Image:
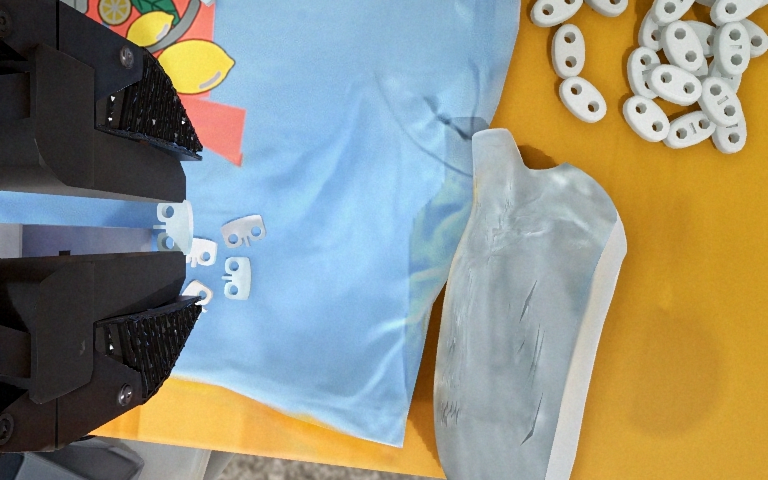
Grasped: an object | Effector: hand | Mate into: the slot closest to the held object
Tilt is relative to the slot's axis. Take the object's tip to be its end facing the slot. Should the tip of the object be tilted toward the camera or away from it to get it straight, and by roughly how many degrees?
Toward the camera, 6°
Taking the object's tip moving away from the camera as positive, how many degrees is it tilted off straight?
6°
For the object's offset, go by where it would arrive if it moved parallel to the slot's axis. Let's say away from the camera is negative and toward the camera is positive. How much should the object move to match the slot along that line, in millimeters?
+8.7 mm
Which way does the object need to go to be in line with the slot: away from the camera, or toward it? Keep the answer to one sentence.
It needs to go toward the camera.
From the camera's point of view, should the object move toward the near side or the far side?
Toward the near side.
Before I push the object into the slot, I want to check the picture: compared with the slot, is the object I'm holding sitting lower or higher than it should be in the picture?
higher
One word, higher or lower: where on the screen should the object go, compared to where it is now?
lower
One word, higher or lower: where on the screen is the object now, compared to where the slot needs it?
higher
